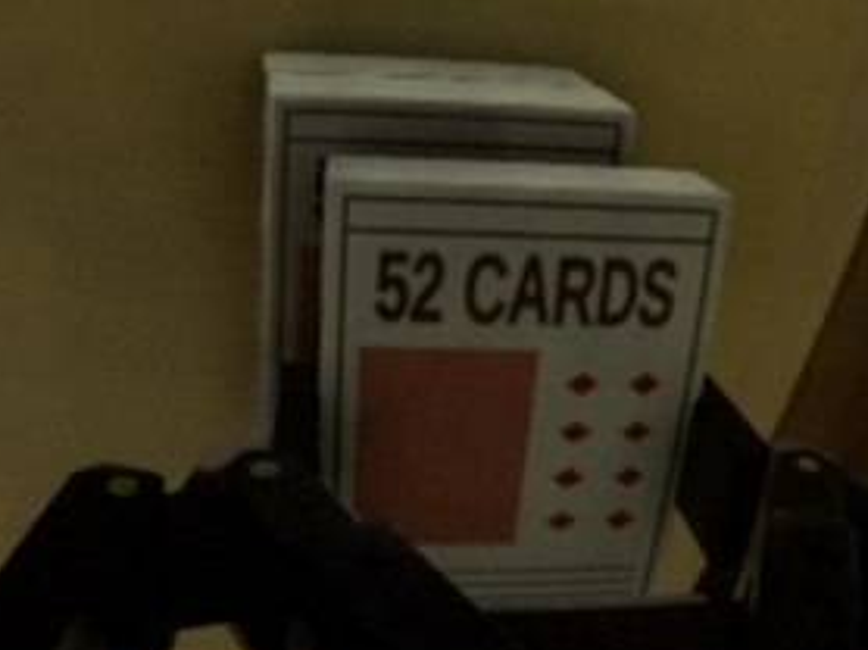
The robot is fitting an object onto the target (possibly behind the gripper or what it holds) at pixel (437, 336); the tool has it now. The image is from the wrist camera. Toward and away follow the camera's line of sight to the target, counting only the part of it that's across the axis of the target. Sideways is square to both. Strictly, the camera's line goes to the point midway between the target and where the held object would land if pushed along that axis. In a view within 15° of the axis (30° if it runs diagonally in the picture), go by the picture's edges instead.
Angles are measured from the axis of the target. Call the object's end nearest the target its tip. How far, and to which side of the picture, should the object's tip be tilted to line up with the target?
2° to the left
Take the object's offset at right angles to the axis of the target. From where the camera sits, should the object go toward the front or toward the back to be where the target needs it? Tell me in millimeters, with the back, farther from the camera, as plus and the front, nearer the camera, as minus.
-12.7 mm
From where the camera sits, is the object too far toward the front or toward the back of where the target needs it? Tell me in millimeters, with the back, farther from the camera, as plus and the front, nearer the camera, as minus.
+12.7 mm
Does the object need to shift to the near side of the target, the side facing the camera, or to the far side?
near
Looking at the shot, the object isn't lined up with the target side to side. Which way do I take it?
Left
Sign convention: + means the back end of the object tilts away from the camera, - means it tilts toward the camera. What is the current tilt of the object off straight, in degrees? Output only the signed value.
-7
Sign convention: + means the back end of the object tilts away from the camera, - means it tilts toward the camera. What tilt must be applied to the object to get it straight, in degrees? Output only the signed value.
+7
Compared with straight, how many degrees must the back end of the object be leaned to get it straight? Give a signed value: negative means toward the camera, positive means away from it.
+7°
